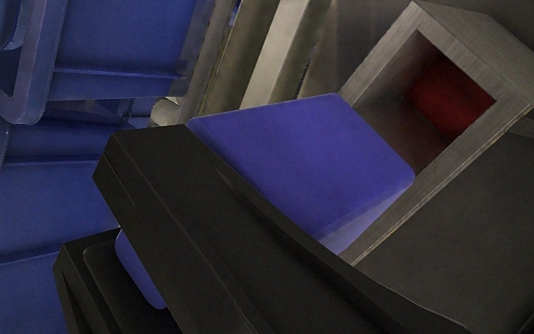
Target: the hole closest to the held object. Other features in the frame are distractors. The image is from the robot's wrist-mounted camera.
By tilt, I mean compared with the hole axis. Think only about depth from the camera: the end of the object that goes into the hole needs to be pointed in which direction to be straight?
Away from the camera
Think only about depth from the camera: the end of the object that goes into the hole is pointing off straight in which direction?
Toward the camera
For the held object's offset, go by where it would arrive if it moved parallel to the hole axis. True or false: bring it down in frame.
False
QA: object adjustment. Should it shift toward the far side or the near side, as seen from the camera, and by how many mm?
Near side, 15.3 mm
